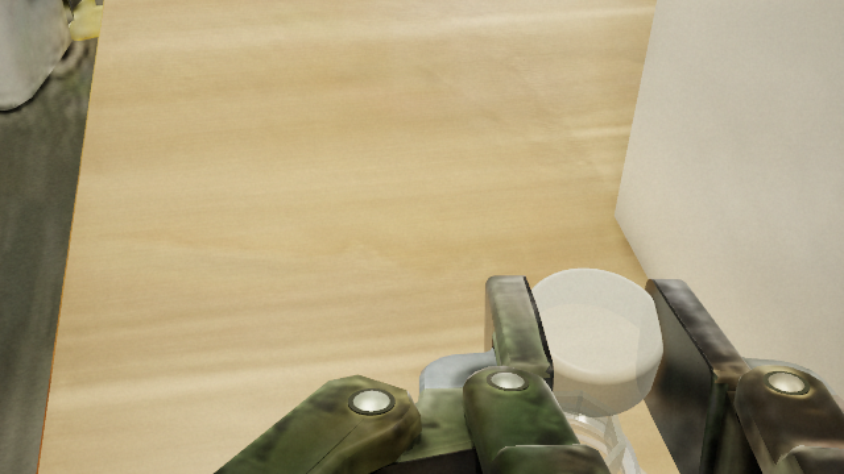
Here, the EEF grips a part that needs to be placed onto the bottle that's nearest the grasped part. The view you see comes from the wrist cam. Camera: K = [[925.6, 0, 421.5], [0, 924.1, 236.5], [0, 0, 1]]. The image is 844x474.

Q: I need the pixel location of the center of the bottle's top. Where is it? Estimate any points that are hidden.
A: [571, 430]
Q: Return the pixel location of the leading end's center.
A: [585, 357]
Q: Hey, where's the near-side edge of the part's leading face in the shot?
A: [573, 414]
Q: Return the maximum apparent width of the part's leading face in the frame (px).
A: 143 px
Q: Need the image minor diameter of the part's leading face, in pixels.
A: 110 px
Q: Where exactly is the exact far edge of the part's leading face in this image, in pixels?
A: [595, 305]
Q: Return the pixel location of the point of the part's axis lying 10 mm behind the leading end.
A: [593, 322]
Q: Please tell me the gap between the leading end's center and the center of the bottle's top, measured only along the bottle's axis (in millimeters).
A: 14 mm
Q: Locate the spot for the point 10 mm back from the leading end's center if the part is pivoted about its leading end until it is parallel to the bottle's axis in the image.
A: [592, 318]
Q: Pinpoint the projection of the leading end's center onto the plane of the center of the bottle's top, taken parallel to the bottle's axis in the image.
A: [575, 406]
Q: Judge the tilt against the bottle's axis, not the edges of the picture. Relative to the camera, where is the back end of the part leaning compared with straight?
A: Toward the camera
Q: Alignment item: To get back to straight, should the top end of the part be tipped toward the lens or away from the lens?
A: The top end should be tipped 5° away from the lens.
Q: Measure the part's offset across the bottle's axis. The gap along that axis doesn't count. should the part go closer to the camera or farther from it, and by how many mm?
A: closer to the camera, 6 mm
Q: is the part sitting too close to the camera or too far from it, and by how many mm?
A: too far from the camera, 6 mm
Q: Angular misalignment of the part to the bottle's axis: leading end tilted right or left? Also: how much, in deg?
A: left, 1 deg
